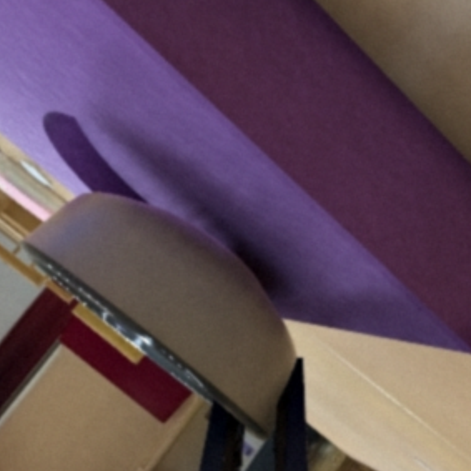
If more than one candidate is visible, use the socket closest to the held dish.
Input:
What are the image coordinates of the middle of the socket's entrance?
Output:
(144, 208)

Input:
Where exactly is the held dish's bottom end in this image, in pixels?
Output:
(205, 255)

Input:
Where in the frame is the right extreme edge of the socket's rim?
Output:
(245, 290)

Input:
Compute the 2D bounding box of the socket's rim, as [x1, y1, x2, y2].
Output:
[42, 112, 249, 288]

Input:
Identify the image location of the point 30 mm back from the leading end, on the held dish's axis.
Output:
(145, 331)

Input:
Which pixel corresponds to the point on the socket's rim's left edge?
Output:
(40, 124)

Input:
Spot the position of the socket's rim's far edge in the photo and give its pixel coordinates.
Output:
(136, 231)

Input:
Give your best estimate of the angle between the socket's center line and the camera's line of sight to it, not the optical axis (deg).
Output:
78 degrees

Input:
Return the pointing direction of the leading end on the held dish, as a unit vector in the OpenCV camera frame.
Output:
[0.61, -0.77, 0.19]

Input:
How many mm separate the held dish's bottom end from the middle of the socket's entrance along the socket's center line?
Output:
1.6 mm

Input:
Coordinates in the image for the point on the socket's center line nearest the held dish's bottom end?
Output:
(141, 212)

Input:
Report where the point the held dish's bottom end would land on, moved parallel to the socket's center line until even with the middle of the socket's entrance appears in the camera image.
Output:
(208, 251)

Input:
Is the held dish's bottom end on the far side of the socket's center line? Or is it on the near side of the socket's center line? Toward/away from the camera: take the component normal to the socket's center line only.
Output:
Near side

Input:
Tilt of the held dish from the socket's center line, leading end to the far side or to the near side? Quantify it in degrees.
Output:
Far side, 1 degree

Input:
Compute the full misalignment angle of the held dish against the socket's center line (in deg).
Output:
1 degree
